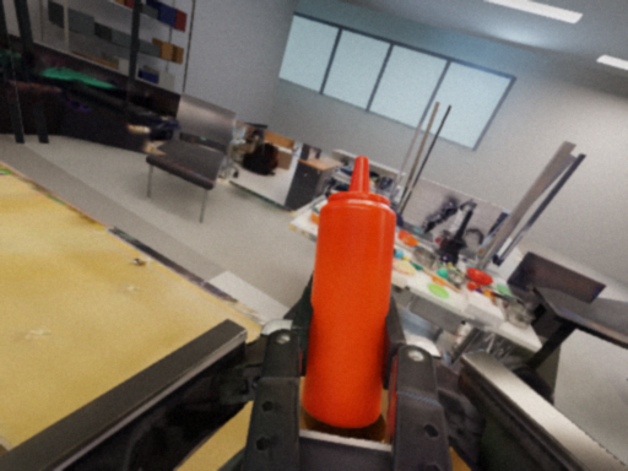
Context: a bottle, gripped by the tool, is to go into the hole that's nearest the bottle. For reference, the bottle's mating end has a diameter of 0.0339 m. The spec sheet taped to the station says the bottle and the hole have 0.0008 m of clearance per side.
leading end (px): (339,407)
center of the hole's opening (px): (344,417)
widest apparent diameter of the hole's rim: 86 px
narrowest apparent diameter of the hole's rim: 57 px
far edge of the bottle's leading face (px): (342,391)
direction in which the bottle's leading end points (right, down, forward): [-0.10, 0.99, -0.09]
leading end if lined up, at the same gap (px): (345,409)
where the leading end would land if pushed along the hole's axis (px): (338,416)
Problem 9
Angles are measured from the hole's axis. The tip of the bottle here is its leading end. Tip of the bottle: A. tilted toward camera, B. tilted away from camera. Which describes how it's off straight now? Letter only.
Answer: A
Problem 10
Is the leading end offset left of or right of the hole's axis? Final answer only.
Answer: left
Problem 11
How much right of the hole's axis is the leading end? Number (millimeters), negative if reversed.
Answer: -2
